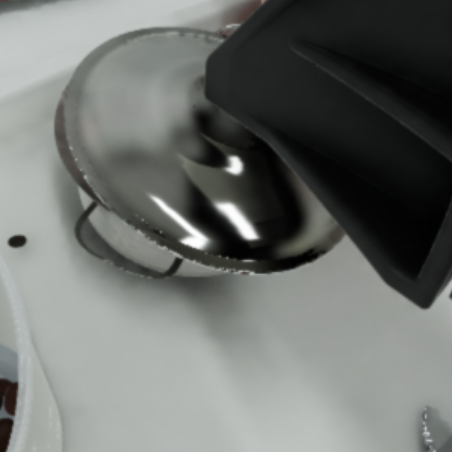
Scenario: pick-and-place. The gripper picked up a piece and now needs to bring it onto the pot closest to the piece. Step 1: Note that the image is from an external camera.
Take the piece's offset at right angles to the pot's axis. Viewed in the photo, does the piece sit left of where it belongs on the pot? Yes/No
No

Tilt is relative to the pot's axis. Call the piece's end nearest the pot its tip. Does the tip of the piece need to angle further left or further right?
Further right

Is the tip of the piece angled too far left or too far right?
Too far left

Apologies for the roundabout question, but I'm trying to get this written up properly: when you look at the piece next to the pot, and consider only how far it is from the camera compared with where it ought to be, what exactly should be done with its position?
Move it farther from the camera

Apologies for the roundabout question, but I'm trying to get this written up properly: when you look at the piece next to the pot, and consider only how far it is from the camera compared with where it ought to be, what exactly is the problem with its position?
It's too close to the camera
